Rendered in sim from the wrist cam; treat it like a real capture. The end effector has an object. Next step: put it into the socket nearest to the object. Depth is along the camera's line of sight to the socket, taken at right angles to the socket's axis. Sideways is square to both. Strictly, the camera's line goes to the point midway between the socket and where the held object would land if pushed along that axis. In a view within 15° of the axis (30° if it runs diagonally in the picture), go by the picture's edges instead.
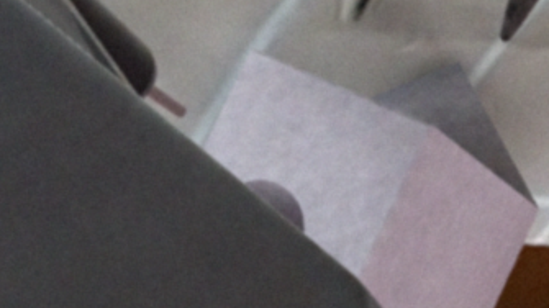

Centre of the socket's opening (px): (257, 228)
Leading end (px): (186, 115)
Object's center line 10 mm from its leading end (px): (143, 86)
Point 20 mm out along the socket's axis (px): (184, 194)
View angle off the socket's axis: 24°
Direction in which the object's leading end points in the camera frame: [0.50, 0.37, 0.78]
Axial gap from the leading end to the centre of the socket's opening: 17.9 mm
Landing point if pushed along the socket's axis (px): (250, 151)
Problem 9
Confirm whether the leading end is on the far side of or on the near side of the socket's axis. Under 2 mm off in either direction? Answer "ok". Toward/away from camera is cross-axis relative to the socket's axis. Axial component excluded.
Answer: Far side
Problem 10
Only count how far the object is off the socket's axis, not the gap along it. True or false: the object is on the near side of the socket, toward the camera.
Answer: False
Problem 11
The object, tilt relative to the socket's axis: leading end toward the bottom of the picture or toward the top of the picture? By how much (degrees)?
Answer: 3° down
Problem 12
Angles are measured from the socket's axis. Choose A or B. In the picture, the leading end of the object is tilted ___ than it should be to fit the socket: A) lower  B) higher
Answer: A
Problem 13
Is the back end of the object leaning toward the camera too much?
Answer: No
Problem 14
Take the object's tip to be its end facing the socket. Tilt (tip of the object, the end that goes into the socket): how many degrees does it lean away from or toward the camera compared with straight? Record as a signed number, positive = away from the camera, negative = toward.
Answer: -3°
